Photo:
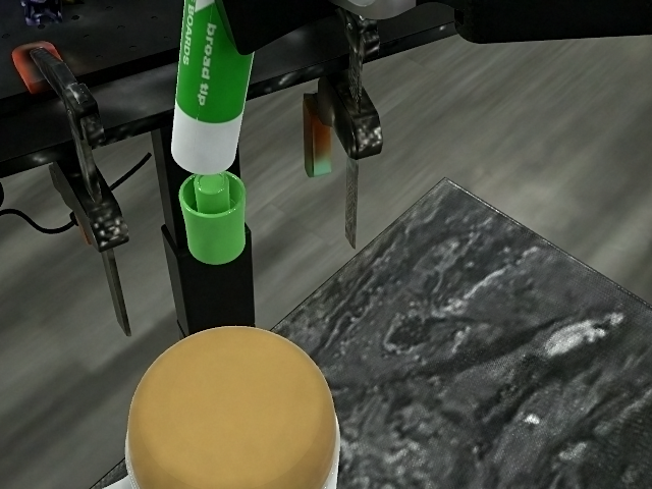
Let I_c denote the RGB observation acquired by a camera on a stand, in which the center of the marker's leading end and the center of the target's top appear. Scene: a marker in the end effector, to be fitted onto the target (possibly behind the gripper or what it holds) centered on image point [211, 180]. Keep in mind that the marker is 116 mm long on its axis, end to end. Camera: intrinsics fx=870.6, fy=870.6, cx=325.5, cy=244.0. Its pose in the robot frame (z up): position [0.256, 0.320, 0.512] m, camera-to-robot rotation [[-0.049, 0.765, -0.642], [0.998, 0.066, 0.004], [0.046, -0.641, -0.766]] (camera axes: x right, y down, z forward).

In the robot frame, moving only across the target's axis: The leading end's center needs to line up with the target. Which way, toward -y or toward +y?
+y
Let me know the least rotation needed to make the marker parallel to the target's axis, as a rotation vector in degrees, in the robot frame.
[9, 0, 0]
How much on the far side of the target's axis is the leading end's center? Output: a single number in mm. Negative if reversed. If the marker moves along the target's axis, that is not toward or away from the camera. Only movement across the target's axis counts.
-1.2
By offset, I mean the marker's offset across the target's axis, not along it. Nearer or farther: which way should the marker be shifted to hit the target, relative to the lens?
Farther
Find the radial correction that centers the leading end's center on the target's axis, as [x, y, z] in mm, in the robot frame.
[-1.5, 1.3, 0.0]
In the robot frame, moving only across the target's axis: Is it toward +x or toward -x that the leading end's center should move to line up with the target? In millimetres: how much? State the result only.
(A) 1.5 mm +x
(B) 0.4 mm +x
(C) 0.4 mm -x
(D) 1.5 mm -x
D
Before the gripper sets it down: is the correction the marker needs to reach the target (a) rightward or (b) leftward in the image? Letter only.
a
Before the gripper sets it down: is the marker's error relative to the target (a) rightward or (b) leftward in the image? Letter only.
b
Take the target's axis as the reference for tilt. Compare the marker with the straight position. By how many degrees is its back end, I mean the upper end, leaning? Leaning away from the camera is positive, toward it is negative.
-2°
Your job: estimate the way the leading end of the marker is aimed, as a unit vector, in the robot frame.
[0.00, -0.16, -0.99]
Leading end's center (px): (203, 153)
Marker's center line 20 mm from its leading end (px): (211, 96)
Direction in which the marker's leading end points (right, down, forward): [-0.20, 0.63, 0.75]
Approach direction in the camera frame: [-0.05, 0.64, 0.77]
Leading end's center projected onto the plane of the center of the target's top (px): (205, 184)
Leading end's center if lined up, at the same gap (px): (208, 149)
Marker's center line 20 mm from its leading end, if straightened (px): (198, 95)
